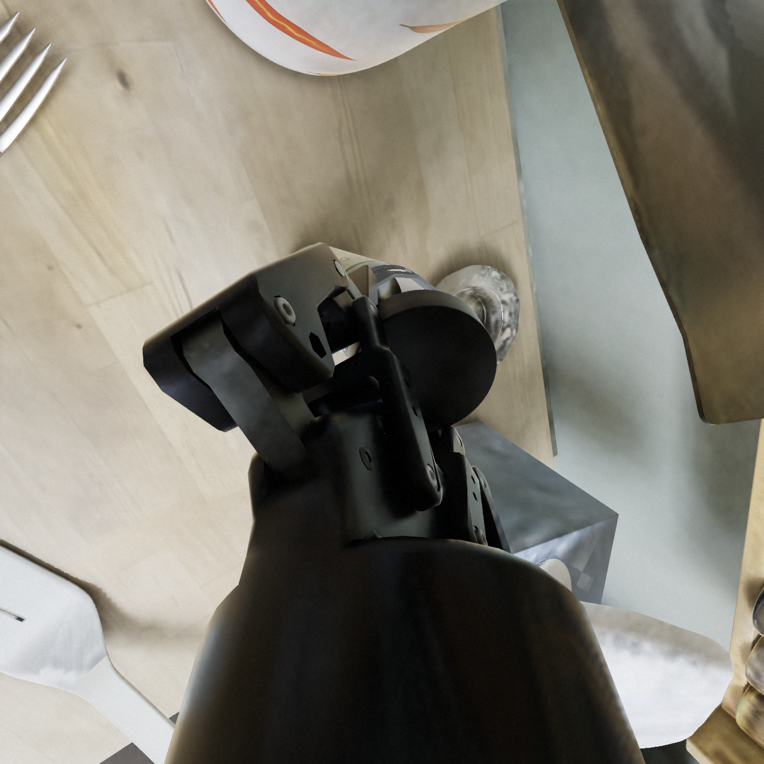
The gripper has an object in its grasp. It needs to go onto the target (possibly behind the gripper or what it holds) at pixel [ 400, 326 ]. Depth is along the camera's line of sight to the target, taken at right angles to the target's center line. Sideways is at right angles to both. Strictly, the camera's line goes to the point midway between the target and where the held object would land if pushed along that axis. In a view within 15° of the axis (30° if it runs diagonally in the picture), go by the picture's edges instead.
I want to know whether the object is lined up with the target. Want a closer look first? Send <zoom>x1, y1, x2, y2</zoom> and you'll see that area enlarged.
<zoom>240, 210, 490, 460</zoom>
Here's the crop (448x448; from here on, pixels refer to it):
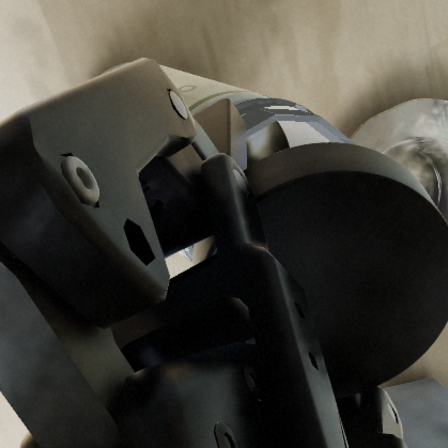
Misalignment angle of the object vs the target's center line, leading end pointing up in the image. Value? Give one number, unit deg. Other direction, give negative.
19
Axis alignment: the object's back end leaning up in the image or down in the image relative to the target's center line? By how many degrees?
19° down
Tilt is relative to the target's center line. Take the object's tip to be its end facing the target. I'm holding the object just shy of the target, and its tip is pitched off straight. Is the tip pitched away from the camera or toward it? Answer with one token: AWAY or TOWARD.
AWAY
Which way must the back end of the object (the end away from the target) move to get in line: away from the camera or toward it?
Away from the camera
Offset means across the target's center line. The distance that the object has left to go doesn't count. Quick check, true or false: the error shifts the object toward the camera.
True
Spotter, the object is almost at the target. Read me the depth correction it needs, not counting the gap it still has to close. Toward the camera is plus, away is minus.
-5.9 mm
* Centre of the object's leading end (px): (317, 260)
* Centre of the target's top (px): (288, 209)
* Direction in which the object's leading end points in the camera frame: [-0.11, -0.54, 0.83]
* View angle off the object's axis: 31°
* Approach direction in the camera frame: [-0.44, -0.34, 0.83]
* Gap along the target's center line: 28.4 mm
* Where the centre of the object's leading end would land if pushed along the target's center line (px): (255, 224)
